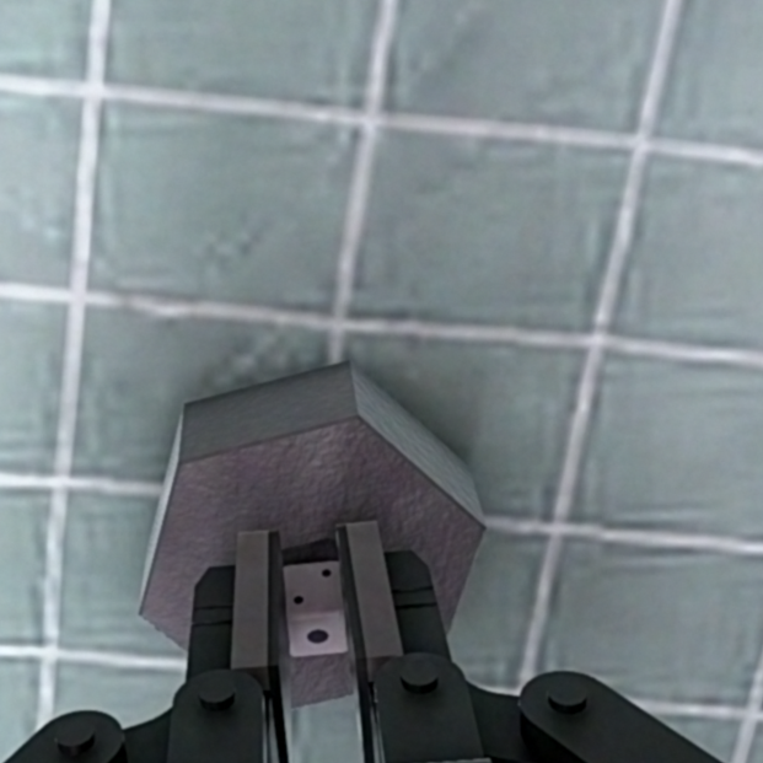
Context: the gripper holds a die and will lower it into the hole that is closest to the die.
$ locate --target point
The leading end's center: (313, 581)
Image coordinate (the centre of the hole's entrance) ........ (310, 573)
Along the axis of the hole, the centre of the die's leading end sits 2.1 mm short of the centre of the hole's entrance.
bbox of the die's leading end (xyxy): [277, 556, 348, 606]
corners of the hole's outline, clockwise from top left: (267, 553), (335, 535), (353, 593), (286, 610)
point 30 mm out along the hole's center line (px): (319, 688)
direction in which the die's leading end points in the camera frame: [-0.04, -0.56, 0.83]
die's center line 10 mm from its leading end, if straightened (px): (315, 617)
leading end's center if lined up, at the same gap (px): (311, 580)
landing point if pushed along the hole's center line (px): (312, 574)

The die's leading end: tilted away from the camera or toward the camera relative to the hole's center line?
toward

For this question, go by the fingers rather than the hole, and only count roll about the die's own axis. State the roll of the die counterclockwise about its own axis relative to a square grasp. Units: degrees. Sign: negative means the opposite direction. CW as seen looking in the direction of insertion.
1.0

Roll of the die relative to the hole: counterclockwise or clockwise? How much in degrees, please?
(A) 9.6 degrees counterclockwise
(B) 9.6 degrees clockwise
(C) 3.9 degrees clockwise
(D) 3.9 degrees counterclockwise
B

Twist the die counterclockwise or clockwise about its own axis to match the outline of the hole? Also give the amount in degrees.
counterclockwise, 9.6 degrees
